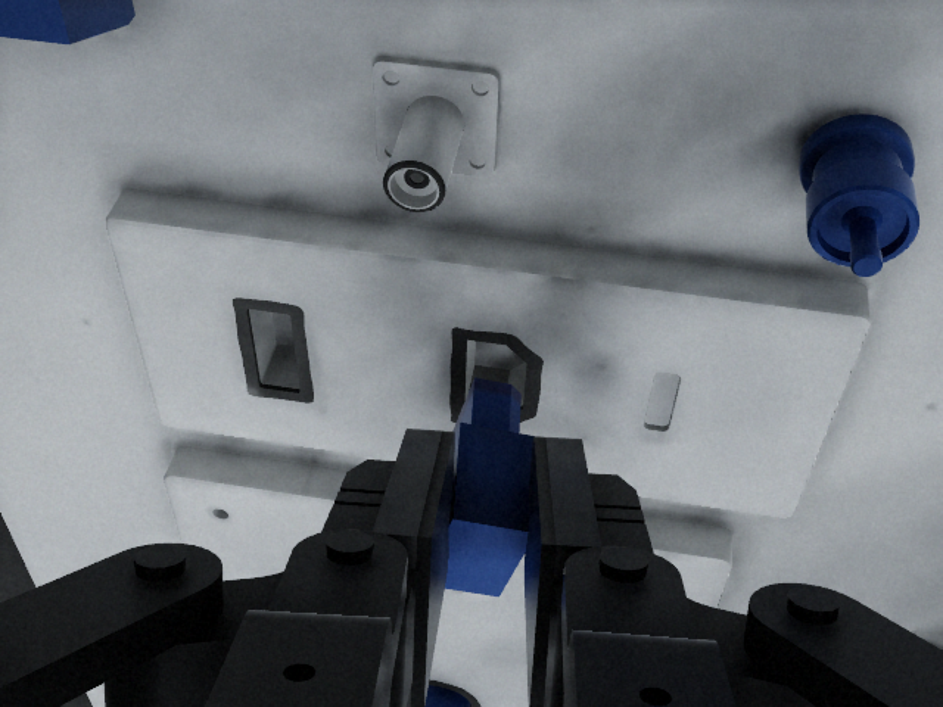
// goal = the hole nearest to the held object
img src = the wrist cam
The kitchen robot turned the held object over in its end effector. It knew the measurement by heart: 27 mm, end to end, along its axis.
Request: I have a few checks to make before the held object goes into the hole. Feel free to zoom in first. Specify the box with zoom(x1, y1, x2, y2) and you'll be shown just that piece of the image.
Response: zoom(320, 240, 720, 640)
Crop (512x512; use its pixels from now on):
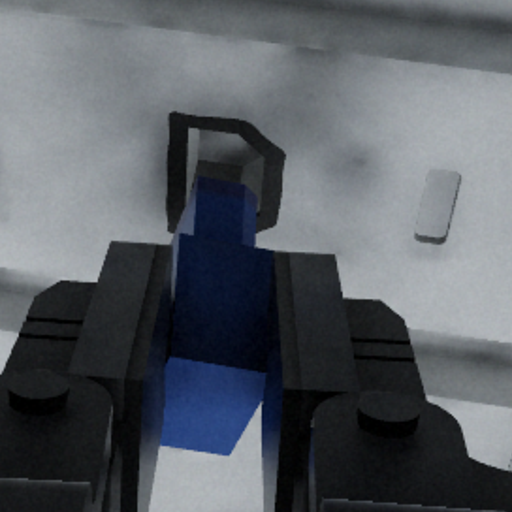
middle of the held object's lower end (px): (213, 219)
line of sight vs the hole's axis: 49 degrees

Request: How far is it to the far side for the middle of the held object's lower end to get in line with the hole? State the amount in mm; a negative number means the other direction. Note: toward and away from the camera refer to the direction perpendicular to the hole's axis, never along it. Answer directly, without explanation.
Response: +0.3
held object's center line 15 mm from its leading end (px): (206, 322)
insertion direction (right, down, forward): [0.16, -0.72, 0.68]
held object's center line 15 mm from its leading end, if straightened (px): (193, 314)
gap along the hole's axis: 6.6 mm
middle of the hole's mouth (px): (223, 182)

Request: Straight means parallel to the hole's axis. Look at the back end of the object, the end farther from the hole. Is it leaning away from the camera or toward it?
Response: Away

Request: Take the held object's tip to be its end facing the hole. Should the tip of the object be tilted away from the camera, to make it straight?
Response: Yes
